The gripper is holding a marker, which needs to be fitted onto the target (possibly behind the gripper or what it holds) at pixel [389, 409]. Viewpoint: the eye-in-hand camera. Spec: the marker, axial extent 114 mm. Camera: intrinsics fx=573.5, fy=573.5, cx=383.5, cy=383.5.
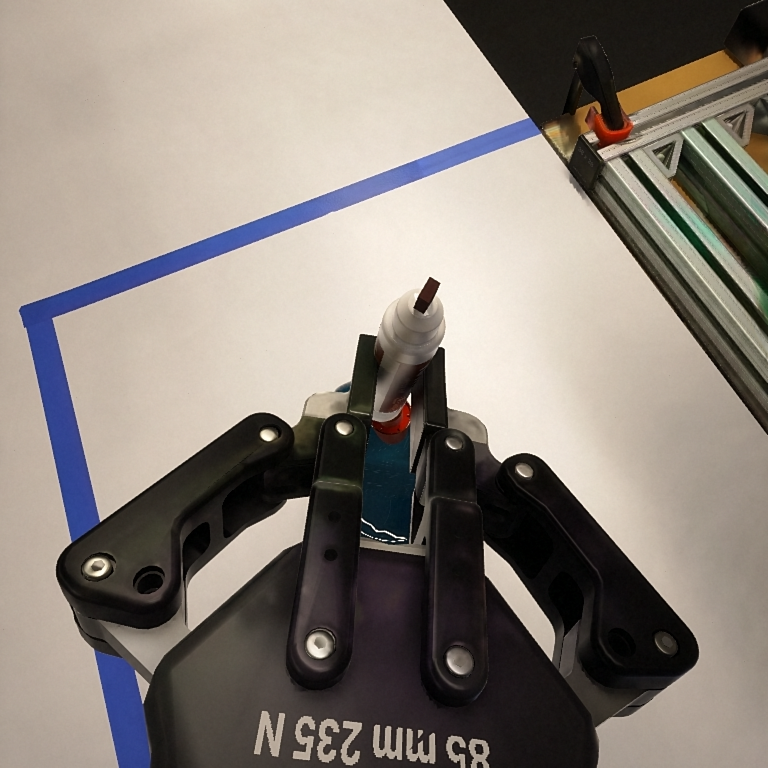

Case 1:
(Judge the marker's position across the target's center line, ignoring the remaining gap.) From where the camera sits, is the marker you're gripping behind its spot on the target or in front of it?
Behind

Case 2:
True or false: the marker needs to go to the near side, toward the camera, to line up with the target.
True

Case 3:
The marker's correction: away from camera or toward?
Toward the camera.

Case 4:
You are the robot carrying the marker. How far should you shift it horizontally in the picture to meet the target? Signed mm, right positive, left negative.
+2.9 mm

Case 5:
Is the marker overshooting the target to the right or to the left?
left

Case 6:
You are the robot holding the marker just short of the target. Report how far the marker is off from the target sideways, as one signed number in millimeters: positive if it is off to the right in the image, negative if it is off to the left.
-2.9 mm

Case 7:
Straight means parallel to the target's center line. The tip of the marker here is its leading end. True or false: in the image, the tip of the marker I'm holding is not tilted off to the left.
False

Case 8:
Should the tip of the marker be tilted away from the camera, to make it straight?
No

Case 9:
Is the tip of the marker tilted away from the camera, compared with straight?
Yes
